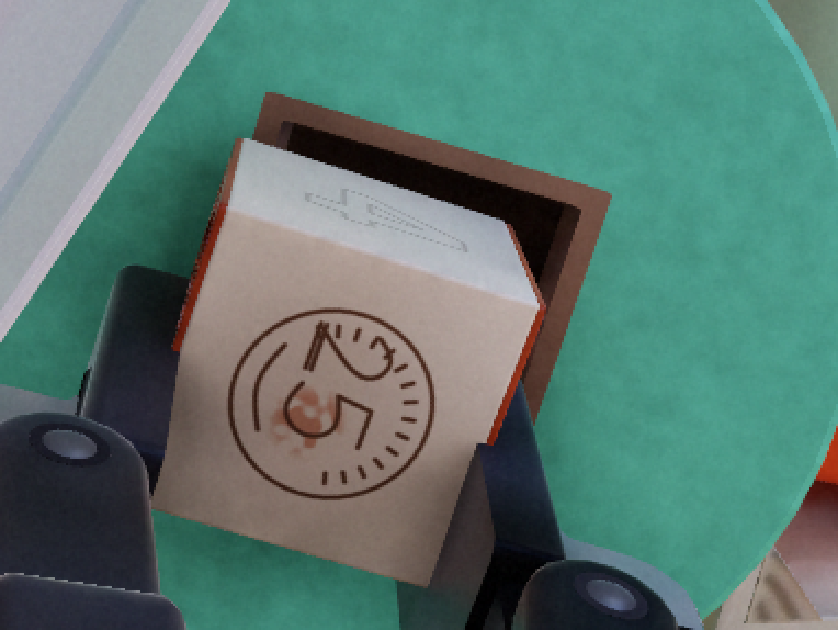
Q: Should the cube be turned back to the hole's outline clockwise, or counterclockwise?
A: counterclockwise
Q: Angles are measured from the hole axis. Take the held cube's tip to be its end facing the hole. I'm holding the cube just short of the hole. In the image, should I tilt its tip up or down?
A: Down
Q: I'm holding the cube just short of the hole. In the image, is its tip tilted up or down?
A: Up
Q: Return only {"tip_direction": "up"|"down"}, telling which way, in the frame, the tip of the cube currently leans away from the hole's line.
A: {"tip_direction": "up"}
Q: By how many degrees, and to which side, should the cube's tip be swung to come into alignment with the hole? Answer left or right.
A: 5.7 degrees, right
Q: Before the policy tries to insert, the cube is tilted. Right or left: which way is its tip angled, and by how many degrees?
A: Left, 5.7 degrees
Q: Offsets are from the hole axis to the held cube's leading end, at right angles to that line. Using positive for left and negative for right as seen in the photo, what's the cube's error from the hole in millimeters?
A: +6.0 mm
